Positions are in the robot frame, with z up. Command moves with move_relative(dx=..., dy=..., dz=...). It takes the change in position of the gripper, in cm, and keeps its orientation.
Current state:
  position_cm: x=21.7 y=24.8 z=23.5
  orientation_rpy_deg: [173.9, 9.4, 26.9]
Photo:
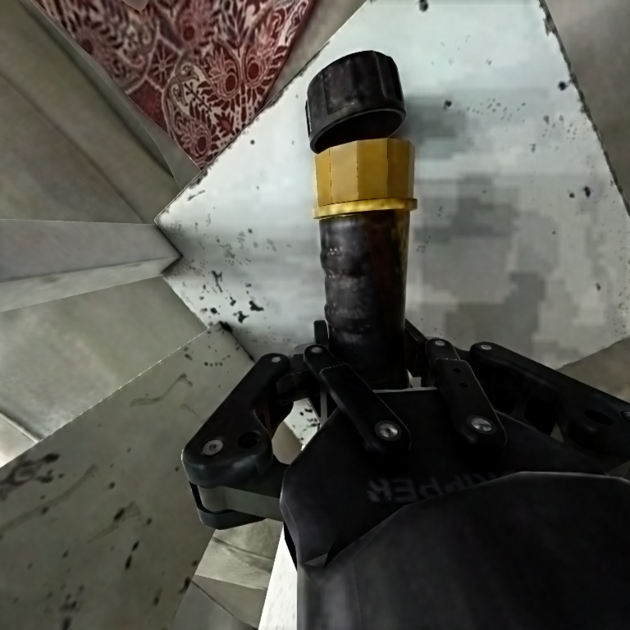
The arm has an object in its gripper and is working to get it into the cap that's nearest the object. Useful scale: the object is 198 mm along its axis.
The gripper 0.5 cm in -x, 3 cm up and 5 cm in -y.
move_relative(dx=-0.5, dy=-5.0, dz=3.0)

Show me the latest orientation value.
[173.9, 9.4, 26.9]
